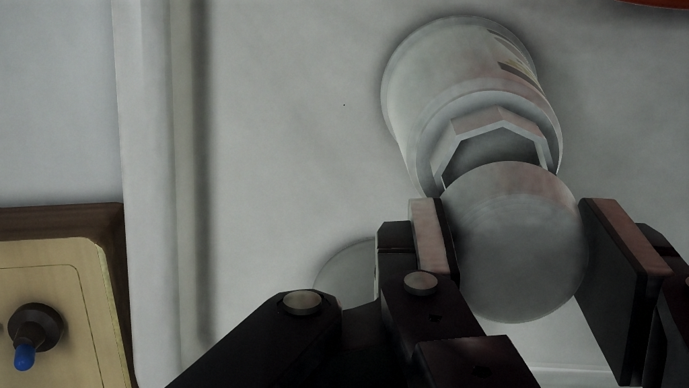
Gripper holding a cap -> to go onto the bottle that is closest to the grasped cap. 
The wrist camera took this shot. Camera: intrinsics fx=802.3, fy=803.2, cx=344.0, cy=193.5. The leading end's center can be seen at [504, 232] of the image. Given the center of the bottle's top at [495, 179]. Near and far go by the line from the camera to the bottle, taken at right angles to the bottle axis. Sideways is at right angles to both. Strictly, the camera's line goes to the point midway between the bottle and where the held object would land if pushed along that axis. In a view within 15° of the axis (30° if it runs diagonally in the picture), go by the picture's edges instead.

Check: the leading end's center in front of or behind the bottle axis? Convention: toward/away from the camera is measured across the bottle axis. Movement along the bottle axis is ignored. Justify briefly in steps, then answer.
Leading end at [504, 232], bottle at [495, 179]
Gap along the axis ≈ 4.5 mm
Pushed straight on, it lands at [500, 223]
Its miss has a component of 42.3 px away from the viewer
Scale that way ≈ 4.22 px/mm
Offset = 42.3 / 4.22 = 10.0 mm
Answer: behind

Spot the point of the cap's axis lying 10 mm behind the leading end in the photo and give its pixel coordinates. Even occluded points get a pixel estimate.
[512, 253]

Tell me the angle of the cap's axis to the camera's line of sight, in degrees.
27°

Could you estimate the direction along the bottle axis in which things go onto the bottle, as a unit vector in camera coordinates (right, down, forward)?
[0.01, -0.39, 0.92]

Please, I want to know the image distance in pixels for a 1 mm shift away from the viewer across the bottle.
4.3

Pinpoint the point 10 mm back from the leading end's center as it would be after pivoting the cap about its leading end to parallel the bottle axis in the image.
[512, 254]

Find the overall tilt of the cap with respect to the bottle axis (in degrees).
0°
